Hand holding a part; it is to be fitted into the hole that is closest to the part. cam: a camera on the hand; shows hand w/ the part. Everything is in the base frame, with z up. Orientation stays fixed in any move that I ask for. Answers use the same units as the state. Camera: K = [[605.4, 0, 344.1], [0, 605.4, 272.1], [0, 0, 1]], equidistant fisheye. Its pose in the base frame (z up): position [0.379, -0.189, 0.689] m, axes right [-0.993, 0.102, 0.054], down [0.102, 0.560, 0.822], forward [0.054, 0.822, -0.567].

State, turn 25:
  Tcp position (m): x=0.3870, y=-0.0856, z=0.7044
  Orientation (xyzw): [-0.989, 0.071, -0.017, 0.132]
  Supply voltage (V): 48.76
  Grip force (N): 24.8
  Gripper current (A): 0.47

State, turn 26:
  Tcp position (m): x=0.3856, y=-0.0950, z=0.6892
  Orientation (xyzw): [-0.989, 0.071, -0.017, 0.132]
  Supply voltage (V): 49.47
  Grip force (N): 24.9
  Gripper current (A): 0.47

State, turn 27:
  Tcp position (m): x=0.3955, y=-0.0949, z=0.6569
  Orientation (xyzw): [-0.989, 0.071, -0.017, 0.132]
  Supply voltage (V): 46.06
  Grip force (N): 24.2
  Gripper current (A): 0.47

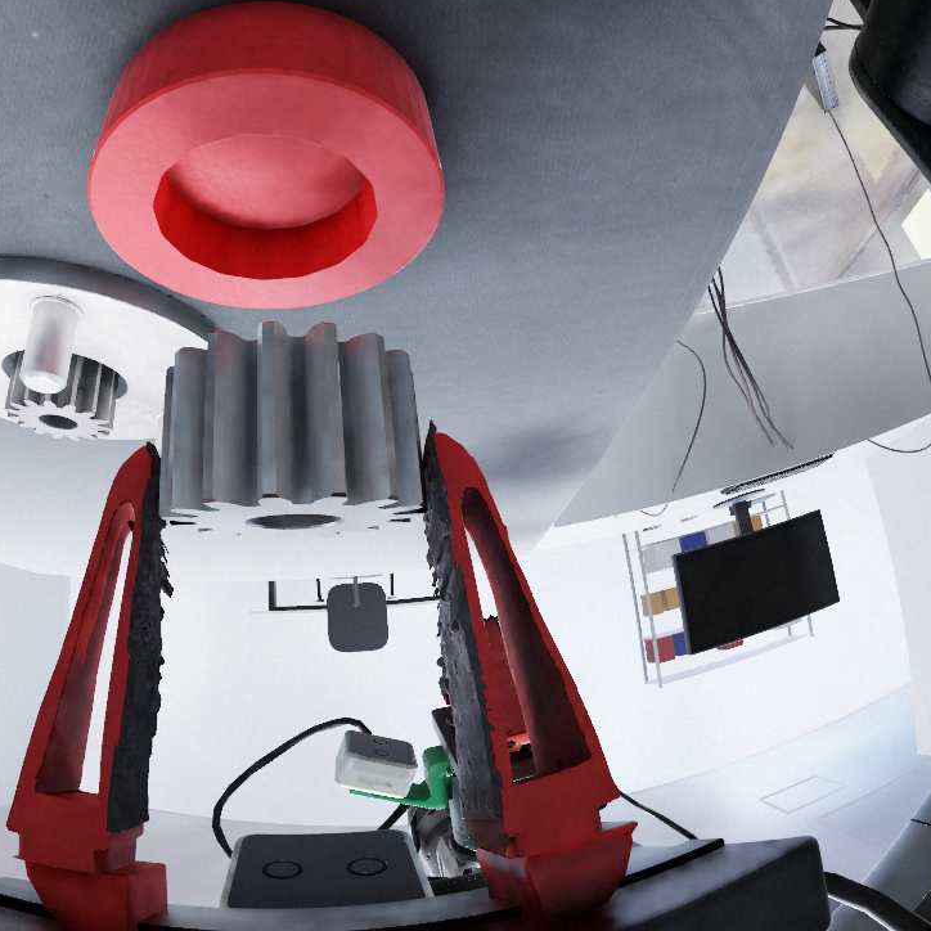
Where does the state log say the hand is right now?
x=0.3955, y=-0.0949, z=0.6569
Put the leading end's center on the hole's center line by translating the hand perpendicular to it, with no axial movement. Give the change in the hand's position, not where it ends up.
x=0.0044, y=-0.0029, z=0.0000
